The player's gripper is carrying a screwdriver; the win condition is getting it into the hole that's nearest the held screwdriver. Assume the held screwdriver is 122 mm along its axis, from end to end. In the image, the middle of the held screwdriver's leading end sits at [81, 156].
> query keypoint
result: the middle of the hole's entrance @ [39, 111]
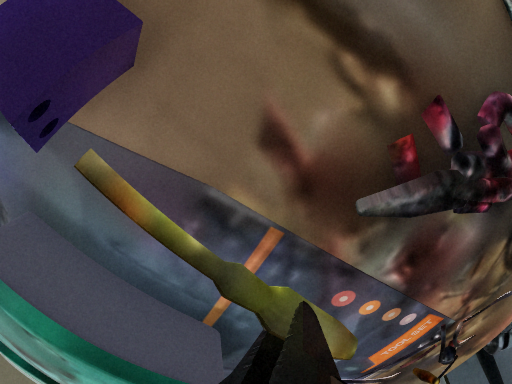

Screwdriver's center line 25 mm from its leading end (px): [153, 222]
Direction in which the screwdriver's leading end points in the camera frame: [-0.69, -0.65, -0.31]
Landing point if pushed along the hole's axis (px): [37, 108]
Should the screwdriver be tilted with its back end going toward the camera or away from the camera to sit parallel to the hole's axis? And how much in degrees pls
0.5 deg toward
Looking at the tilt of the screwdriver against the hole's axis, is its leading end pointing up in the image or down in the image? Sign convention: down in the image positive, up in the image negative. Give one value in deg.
-0.3
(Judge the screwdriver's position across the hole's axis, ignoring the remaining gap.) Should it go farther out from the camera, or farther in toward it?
Farther out from the camera, 2.0 mm.
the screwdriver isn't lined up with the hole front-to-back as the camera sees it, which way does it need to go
back, away from the camera
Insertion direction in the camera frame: [-0.70, -0.65, -0.31]
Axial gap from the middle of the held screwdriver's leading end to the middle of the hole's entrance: 20.4 mm
